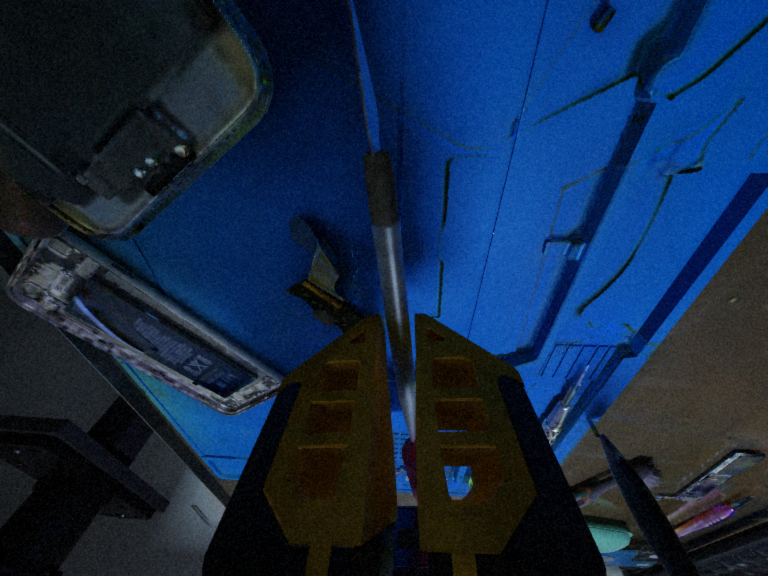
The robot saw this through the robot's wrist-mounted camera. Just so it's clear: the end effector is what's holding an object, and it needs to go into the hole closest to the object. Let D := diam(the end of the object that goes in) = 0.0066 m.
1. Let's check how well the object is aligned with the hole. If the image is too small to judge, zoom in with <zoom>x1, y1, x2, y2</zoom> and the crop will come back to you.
<zoom>360, 390, 460, 490</zoom>
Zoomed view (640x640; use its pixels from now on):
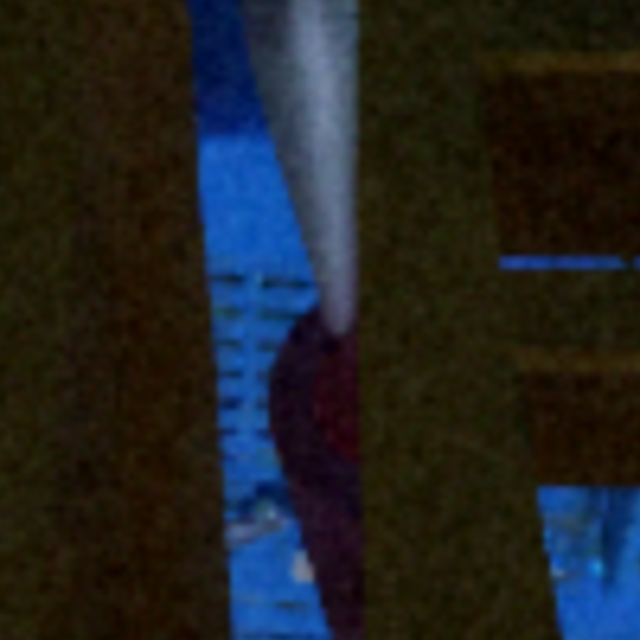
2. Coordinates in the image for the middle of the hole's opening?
[379, 396]
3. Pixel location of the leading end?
[340, 324]
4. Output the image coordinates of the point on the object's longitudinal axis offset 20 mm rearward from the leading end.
[321, 176]
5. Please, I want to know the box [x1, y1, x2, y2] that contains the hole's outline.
[313, 328, 445, 467]
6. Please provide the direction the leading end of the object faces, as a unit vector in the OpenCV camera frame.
[0.12, 0.82, 0.56]
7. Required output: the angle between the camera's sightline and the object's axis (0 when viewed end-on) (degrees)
27.8
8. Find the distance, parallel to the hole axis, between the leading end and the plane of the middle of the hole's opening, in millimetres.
1.9 mm
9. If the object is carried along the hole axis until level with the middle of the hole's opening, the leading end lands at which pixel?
[343, 336]
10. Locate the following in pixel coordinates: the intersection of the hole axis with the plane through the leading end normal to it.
[376, 384]
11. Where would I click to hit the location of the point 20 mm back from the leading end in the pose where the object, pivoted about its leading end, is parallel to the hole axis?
[308, 186]
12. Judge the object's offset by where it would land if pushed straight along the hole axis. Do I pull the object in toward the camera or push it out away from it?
Pull it in toward the camera, 4.8 mm.
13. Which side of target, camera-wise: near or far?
Far.
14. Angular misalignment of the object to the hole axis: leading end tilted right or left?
Left
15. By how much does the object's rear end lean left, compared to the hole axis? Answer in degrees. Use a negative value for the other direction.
-2.9
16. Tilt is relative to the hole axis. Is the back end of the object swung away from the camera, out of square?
Yes
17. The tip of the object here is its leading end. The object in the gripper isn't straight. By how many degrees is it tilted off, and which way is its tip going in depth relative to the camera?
1.5°, tip toward the camera
